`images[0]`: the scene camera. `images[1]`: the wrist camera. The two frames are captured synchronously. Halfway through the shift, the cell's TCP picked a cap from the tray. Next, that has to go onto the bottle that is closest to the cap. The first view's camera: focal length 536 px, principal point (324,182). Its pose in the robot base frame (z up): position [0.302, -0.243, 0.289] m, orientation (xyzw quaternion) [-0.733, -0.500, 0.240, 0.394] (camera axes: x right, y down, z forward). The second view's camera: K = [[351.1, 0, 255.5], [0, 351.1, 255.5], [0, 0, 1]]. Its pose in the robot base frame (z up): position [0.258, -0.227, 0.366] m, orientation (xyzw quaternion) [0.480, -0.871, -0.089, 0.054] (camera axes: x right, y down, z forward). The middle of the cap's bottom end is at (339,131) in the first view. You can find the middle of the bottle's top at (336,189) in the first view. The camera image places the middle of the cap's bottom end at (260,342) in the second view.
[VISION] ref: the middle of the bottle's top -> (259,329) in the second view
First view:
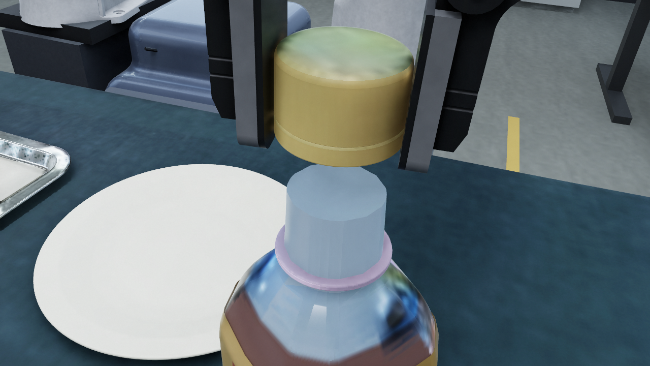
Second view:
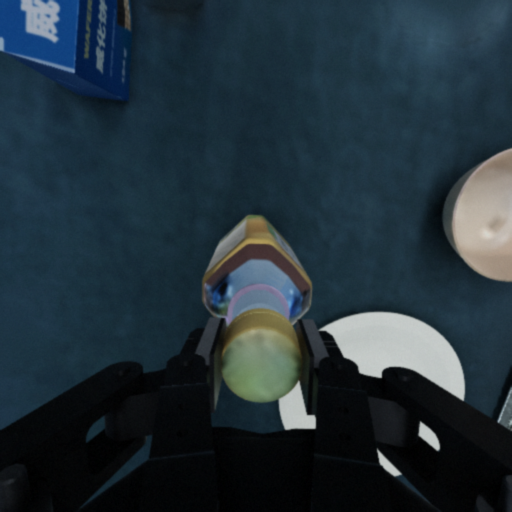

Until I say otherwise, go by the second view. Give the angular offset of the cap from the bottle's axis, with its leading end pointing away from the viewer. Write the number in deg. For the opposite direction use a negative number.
+1

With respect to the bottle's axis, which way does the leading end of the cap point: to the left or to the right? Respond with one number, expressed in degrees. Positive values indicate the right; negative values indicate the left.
+1
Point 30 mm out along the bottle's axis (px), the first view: (343,87)
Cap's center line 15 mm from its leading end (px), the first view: (343,74)
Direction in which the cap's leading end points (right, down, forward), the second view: [0.00, -0.19, 0.98]
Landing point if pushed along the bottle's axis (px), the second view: (259,325)
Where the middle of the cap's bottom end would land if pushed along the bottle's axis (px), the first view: (335,194)
